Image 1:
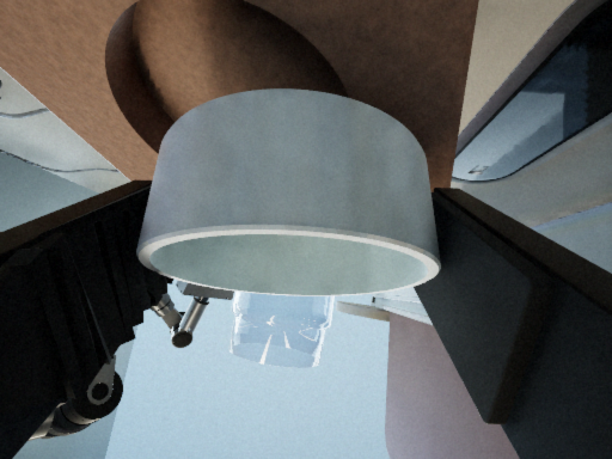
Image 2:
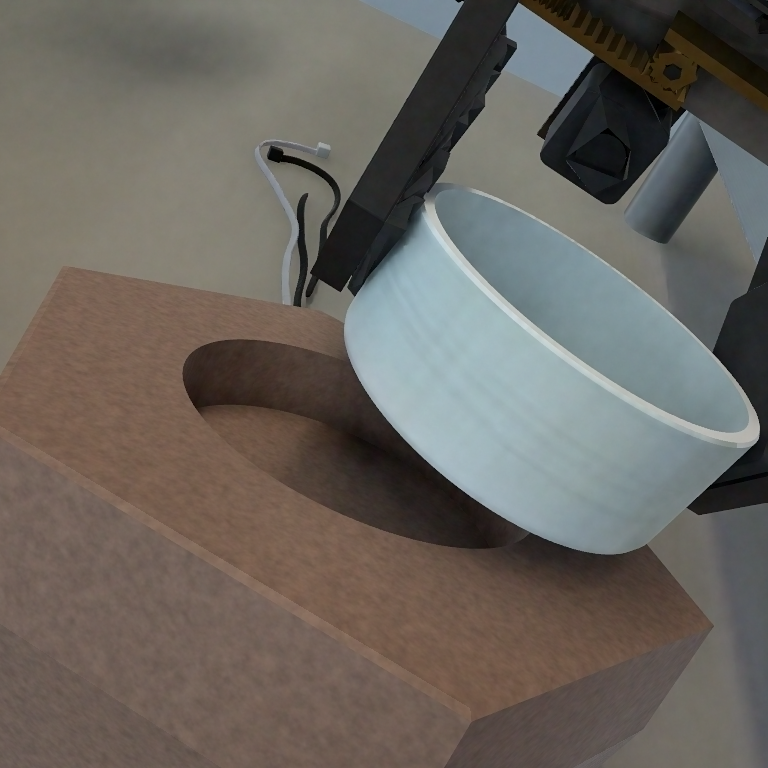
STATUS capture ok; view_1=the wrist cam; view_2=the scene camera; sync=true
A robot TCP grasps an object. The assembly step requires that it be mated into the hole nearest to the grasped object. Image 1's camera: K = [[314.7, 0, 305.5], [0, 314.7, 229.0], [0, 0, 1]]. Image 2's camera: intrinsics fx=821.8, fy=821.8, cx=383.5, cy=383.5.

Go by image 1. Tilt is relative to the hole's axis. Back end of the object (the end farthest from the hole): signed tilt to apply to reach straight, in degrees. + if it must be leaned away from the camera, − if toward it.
-6°

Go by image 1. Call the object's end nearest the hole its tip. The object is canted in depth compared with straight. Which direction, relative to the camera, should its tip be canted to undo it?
Away from the camera

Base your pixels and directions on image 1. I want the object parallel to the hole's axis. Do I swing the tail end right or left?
Left
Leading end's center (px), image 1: [294, 178]
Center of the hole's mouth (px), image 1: [234, 128]
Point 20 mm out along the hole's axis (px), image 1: [213, 180]
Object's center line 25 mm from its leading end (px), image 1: [290, 267]
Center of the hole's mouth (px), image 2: [365, 430]
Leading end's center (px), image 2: [500, 413]
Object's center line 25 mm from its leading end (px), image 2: [583, 308]
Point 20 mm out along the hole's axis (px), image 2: [409, 338]
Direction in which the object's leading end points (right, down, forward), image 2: [-0.51, 0.74, 0.44]
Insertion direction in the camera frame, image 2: [-0.41, 0.86, 0.30]
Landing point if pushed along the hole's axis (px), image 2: [466, 477]
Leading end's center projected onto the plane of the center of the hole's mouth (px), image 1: [304, 141]
